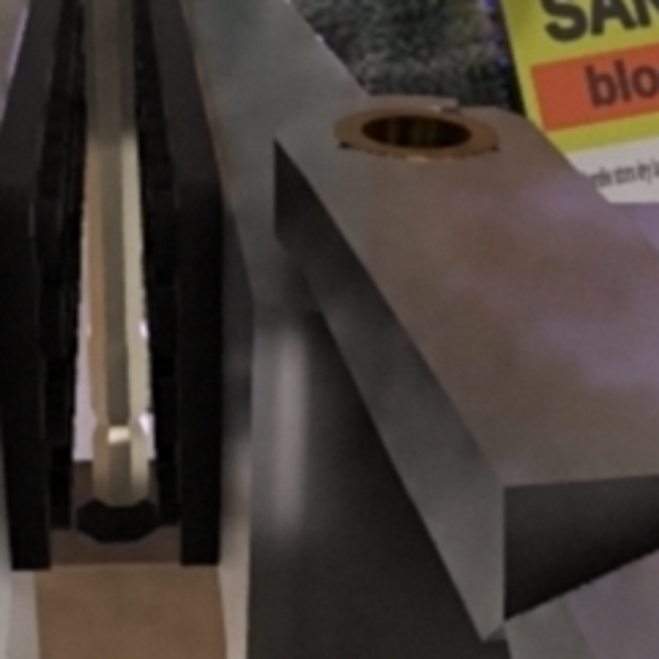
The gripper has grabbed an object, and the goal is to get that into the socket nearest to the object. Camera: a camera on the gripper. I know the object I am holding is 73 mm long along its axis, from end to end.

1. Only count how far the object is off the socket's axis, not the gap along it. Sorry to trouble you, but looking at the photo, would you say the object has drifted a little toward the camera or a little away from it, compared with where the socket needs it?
away

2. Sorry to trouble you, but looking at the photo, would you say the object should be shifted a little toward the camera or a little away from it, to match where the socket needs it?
toward

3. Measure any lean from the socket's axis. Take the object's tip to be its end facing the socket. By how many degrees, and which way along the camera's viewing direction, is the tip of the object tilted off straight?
5° away from the camera
